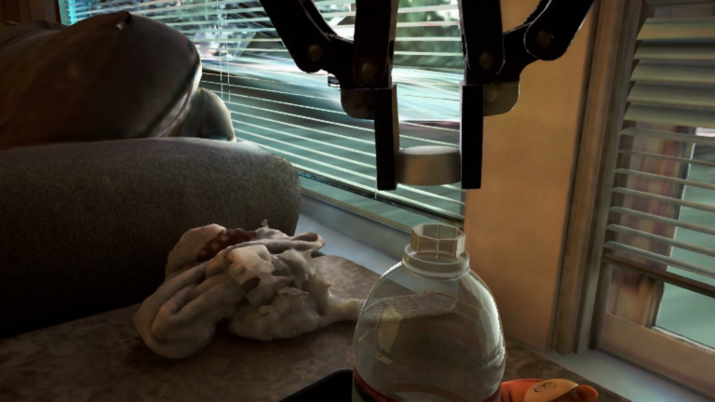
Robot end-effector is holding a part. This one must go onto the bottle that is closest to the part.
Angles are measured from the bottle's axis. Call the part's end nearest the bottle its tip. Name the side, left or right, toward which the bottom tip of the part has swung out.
right
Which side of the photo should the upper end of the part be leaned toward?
The right.
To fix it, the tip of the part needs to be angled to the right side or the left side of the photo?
It needs to be angled to the left side.
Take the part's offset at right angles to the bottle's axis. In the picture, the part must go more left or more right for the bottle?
More right
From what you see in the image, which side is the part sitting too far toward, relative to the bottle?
The left
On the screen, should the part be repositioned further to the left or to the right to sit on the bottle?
It should be repositioned further to the right.
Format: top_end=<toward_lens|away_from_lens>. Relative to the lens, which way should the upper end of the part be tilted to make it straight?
top_end=toward_lens
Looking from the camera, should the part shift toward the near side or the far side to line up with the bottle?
Far side
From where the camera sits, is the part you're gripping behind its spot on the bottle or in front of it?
In front
